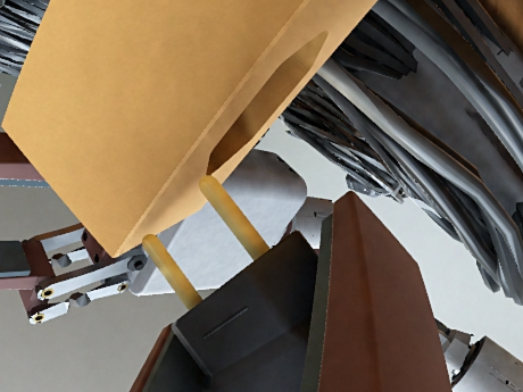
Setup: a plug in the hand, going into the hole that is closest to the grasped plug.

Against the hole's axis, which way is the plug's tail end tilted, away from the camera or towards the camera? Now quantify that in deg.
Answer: Towards, 3°

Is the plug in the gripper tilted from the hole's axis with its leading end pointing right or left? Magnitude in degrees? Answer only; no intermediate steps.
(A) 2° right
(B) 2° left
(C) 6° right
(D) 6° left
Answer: C

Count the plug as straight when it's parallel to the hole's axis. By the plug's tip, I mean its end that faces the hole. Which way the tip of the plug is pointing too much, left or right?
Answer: It points too much to the right.
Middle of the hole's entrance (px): (264, 107)
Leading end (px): (172, 208)
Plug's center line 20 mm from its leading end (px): (232, 289)
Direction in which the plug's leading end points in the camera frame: [-0.59, -0.79, 0.16]
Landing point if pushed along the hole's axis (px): (165, 200)
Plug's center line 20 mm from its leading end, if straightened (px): (241, 281)
